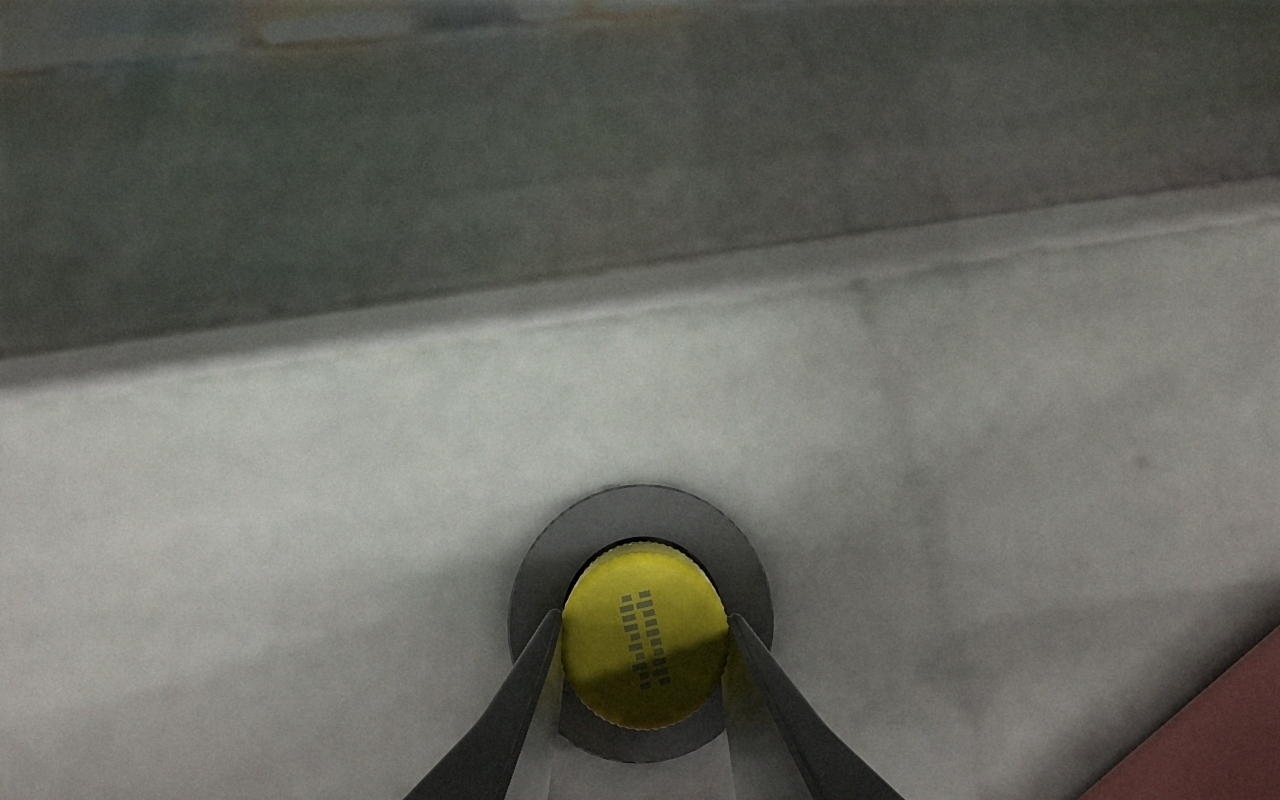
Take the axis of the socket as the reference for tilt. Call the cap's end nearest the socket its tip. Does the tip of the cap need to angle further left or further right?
Further left
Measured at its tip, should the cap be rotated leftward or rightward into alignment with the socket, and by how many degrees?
Leftward, 5°
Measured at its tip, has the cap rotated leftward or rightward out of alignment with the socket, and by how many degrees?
Rightward, 5°
